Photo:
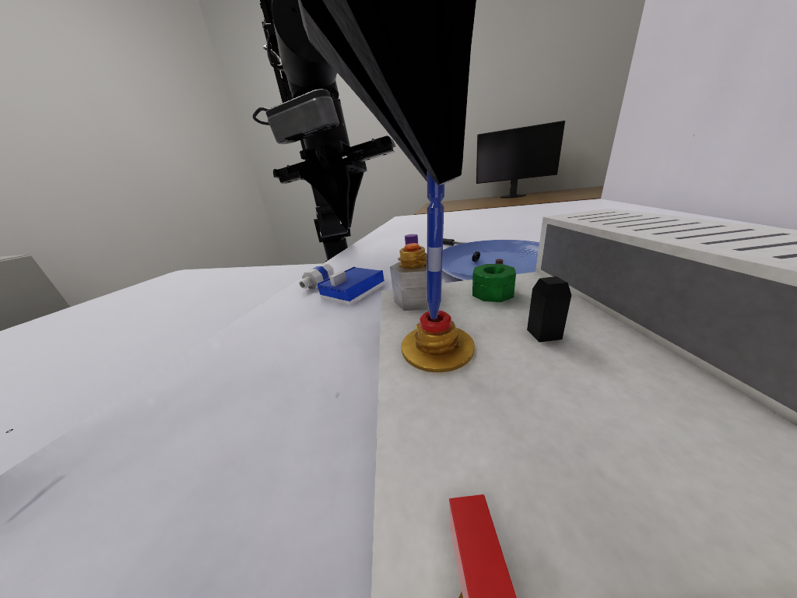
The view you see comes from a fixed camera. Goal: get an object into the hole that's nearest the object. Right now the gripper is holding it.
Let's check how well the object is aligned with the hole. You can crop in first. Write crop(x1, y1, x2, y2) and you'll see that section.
crop(380, 250, 480, 350)
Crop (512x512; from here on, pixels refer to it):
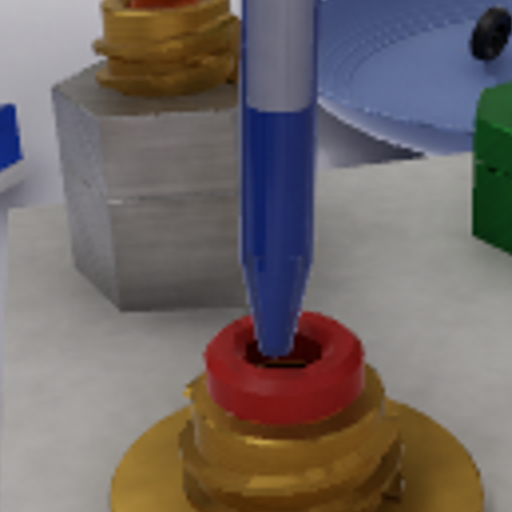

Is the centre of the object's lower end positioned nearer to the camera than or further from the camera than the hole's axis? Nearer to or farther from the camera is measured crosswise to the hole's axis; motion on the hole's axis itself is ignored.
nearer

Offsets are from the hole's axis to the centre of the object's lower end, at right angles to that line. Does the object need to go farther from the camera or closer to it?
Farther from the camera, by 5 mm.

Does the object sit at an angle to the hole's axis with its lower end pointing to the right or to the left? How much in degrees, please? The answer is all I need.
3.7° left

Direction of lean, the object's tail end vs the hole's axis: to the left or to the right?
right

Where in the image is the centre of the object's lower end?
(274, 350)

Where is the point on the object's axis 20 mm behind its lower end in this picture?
(277, 176)

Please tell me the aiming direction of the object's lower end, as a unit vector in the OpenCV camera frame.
[0.04, 0.91, 0.41]

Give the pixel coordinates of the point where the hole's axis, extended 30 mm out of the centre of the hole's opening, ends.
(268, 88)

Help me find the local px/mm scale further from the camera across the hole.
4.5

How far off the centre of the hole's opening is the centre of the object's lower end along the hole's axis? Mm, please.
2 mm

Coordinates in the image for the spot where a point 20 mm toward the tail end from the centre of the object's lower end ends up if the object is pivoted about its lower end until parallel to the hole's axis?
(265, 179)

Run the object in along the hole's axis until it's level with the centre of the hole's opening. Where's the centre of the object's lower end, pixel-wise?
(275, 368)
